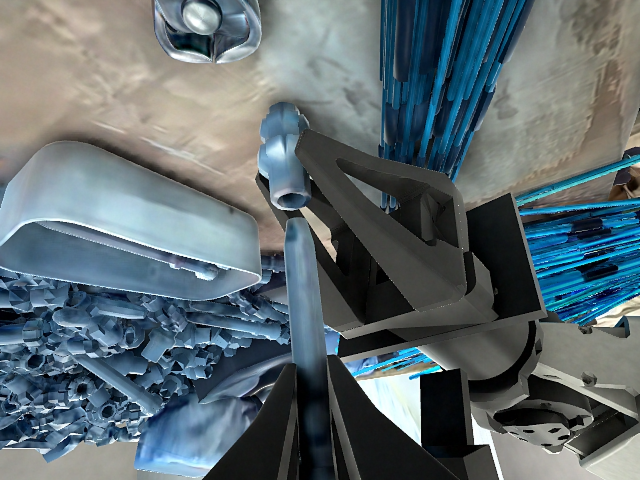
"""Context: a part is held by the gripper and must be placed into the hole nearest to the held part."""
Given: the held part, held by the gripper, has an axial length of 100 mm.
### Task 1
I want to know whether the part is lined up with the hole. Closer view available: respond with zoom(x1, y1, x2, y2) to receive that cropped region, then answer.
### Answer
zoom(200, 170, 390, 360)
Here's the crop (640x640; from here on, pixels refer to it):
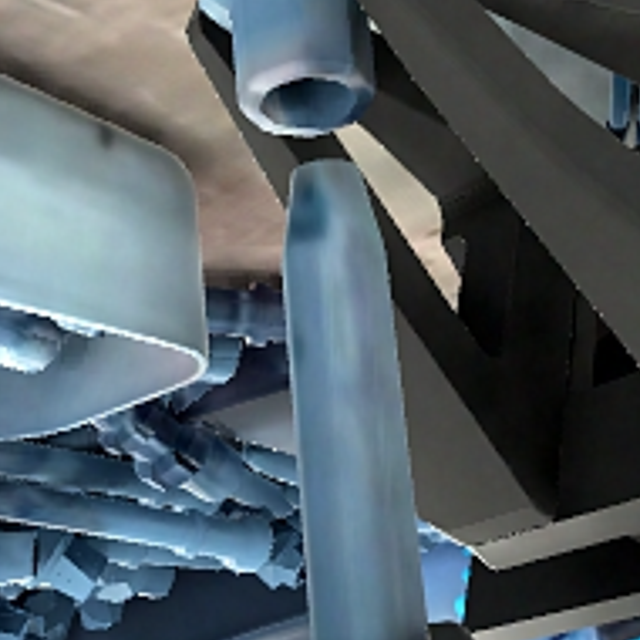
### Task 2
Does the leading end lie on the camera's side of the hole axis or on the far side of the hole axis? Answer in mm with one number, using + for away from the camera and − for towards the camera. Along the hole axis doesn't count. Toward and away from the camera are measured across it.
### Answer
-5.9
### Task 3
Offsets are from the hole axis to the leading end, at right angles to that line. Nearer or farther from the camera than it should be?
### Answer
nearer
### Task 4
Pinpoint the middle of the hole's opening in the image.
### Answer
[308, 103]
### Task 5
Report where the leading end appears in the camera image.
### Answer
[325, 171]
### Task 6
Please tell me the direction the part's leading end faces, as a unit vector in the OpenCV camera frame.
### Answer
[-0.11, -0.95, 0.28]
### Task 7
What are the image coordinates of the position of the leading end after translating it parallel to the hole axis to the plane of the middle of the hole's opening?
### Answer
[314, 73]
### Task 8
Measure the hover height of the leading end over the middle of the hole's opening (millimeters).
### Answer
11.7 mm
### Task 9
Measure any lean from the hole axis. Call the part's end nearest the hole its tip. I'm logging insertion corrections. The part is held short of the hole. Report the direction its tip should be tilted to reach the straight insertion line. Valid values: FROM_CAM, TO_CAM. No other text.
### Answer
FROM_CAM
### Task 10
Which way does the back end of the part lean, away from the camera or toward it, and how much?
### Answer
Away from the camera, 8 degrees.
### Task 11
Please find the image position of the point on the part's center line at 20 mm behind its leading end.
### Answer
[344, 365]
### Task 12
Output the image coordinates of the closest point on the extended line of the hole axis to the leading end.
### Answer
[318, 198]
